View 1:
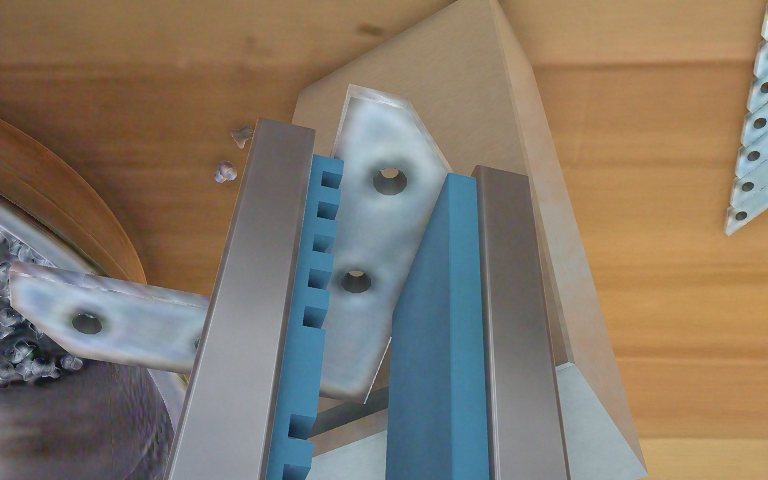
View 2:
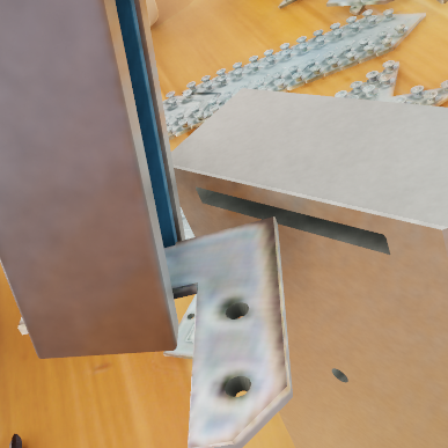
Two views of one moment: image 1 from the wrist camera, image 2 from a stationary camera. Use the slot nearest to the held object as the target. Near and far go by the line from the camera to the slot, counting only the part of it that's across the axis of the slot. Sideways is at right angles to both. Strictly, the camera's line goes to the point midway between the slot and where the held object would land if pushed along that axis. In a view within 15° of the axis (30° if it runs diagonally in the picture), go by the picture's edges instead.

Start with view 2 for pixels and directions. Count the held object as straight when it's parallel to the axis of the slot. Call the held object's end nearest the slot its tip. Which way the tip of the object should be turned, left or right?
It should be turned to the left.
